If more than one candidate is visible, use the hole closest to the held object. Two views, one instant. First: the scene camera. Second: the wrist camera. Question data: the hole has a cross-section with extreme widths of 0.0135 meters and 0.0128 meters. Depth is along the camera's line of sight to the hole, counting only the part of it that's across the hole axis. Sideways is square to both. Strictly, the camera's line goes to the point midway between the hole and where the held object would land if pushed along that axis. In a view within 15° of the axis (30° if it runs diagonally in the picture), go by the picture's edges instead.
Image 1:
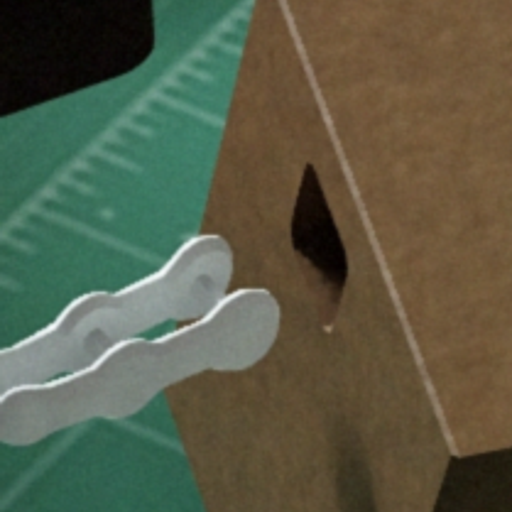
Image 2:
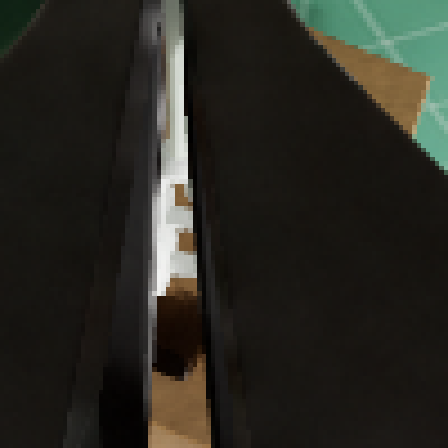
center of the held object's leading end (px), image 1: [254, 289]
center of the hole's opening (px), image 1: [318, 249]
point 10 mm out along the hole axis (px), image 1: [217, 267]
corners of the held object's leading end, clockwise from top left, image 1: [228, 225], [287, 294], [281, 353], [222, 285]
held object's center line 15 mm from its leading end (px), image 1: [119, 346]
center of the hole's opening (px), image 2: [163, 326]
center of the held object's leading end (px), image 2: [192, 279]
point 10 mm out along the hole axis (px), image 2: [176, 301]
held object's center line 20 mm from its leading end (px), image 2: [182, 209]
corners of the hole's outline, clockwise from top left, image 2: [140, 269], [223, 306], [188, 385], [101, 346]
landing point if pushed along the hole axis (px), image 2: [185, 292]
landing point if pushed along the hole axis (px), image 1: [306, 280]
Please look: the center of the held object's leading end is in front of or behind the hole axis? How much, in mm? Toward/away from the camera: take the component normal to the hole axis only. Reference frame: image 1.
behind, 6 mm
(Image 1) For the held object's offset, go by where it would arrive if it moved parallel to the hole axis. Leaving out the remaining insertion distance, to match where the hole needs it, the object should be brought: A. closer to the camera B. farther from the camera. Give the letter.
A
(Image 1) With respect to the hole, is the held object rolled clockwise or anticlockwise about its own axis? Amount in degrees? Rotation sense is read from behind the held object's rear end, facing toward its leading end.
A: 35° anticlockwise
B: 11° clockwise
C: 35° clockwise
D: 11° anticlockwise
D
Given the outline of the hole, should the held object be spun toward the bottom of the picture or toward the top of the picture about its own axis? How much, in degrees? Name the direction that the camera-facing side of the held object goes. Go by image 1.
down, 11°
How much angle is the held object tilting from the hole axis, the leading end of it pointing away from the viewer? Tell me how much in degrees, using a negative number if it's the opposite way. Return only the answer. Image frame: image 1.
9
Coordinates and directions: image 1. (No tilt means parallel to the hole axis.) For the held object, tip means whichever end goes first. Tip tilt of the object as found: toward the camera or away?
As found, the tip is tilted 9° away from the camera.
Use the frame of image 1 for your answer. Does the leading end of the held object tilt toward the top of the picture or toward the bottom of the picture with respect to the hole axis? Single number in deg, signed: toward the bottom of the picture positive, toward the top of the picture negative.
-11
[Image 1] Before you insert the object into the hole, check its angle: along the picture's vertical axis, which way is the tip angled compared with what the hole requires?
Up
